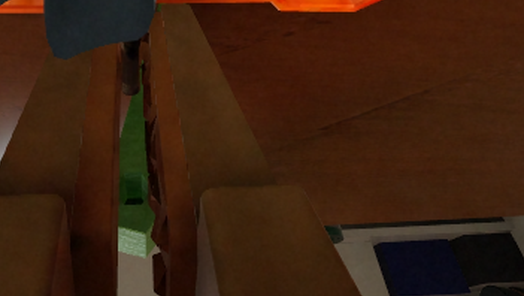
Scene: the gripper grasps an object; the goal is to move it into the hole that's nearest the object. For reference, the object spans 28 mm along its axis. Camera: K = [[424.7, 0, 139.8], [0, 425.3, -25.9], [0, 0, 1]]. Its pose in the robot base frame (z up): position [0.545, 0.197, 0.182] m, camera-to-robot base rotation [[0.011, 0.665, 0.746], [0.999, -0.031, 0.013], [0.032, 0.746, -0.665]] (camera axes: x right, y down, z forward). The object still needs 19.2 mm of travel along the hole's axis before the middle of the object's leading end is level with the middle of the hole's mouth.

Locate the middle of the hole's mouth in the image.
[132, 188]
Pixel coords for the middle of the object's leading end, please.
[130, 91]
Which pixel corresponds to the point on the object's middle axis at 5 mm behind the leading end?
[130, 63]
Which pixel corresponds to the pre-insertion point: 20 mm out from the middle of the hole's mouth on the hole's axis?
[129, 145]
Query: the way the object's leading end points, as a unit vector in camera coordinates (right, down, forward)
[0.01, 0.92, 0.40]
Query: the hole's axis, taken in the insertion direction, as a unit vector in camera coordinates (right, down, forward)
[0.01, 0.67, 0.75]
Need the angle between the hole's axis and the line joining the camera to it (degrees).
15.1
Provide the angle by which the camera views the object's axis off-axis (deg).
51.0
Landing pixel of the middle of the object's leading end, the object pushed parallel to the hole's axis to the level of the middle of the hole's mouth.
[133, 138]
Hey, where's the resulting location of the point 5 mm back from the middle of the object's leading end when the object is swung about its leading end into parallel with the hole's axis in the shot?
[129, 75]
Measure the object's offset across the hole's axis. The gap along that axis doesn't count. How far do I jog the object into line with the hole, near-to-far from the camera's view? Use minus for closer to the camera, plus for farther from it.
-8.5 mm
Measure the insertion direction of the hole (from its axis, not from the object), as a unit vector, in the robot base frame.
[1.00, 0.00, 0.00]
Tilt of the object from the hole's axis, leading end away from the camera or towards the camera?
towards
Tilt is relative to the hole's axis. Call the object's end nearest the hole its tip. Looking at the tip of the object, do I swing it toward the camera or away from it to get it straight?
Away
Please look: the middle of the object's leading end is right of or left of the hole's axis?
right
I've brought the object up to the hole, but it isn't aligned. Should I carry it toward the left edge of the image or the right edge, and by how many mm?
The left edge, 0.7 mm
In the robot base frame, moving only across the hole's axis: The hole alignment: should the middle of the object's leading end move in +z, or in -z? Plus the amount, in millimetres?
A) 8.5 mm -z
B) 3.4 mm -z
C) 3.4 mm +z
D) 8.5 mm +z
D
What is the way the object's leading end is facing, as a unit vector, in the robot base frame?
[0.91, -0.02, 0.42]
